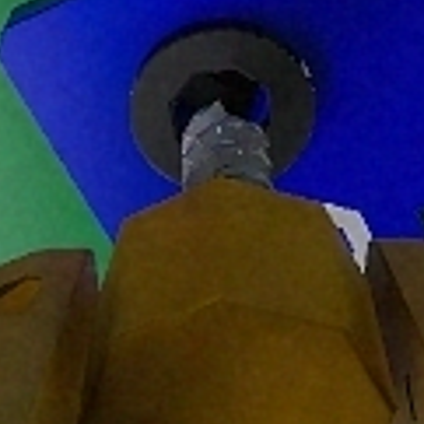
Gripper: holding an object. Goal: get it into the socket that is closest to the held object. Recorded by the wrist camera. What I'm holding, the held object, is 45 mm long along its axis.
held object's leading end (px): [224, 134]
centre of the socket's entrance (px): [222, 114]
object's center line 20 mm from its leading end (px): [228, 234]
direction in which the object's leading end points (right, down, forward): [0.00, -0.37, 0.93]
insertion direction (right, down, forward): [0.00, -0.36, 0.93]
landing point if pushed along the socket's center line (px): [223, 112]
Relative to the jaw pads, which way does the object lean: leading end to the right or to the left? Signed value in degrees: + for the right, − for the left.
0
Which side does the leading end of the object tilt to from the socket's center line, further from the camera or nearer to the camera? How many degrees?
1° nearer
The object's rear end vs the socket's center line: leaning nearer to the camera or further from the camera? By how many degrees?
1° further
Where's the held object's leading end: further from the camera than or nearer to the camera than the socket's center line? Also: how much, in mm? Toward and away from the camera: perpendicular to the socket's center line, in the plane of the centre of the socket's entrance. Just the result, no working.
0.4 mm nearer
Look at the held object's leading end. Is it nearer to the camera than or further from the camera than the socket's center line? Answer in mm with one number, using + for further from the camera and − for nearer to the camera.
-0.4
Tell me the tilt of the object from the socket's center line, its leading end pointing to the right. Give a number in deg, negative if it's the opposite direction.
0
